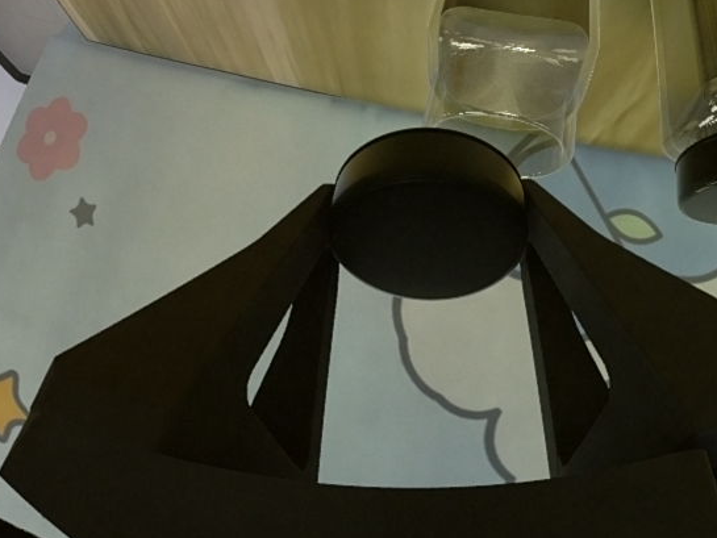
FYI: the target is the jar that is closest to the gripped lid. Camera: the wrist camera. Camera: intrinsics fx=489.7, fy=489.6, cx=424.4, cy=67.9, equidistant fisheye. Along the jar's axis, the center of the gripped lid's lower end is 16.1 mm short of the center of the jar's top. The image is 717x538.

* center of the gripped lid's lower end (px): (429, 203)
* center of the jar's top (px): (496, 151)
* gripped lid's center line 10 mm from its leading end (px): (427, 235)
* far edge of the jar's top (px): (487, 179)
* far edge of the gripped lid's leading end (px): (427, 262)
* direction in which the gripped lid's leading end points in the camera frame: [0.04, -0.48, 0.87]
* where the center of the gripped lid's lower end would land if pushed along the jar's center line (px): (442, 141)
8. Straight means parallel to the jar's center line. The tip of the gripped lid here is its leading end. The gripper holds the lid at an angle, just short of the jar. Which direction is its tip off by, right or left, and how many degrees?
Left, 8 degrees
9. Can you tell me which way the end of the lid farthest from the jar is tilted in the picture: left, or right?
Right
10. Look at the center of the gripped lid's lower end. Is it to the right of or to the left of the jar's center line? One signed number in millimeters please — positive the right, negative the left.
-13
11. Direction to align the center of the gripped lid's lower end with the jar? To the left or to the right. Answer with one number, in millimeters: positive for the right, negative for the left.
13
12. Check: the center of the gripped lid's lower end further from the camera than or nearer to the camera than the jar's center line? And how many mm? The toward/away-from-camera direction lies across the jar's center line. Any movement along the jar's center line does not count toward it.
0 mm
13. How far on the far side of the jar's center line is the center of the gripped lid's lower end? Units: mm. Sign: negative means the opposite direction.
0
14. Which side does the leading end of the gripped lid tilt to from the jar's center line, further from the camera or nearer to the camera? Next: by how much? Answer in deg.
further, 28°
